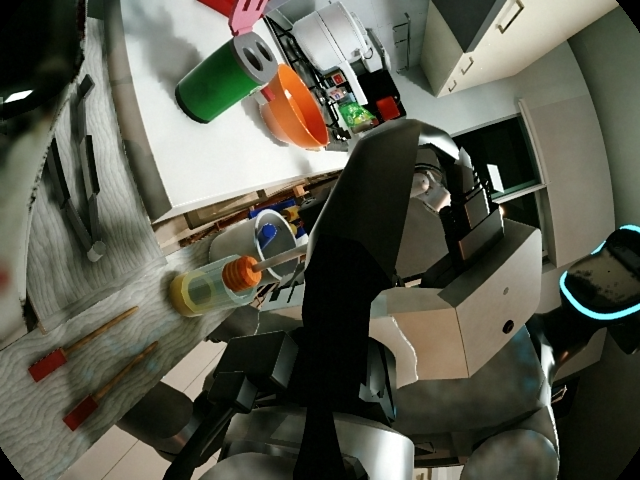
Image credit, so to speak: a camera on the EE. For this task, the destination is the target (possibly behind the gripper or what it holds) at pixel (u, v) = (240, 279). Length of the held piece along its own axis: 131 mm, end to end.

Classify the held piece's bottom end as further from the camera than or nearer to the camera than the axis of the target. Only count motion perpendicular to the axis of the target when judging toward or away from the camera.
Nearer
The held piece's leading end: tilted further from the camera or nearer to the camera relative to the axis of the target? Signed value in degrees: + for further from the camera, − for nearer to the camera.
-7
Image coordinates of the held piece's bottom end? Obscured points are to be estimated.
(230, 278)
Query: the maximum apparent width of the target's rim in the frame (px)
38 px
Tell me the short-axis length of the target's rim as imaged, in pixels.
25 px
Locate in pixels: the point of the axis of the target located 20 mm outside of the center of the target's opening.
(257, 274)
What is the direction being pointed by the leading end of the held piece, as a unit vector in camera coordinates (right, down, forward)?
[-0.89, 0.36, 0.28]
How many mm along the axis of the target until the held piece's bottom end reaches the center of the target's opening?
1.6 mm
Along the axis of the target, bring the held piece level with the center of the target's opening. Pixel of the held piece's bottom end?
(228, 278)
